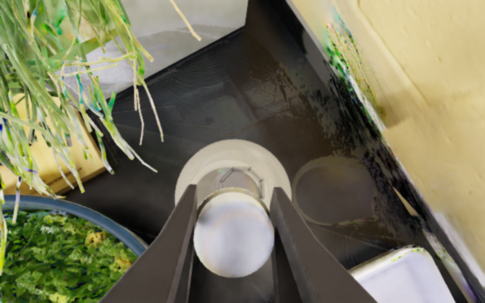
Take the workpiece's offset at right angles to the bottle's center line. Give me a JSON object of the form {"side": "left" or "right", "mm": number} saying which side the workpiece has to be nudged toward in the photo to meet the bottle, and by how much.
{"side": "right", "mm": 6.5}

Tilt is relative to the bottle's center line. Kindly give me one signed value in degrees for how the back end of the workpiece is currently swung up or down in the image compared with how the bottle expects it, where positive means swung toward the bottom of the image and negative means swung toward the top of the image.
+12°

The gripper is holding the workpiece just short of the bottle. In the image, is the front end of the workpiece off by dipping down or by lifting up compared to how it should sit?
up

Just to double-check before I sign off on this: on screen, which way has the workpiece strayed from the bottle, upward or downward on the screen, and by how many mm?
Downward, 18.1 mm

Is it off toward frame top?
No

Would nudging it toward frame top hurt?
No
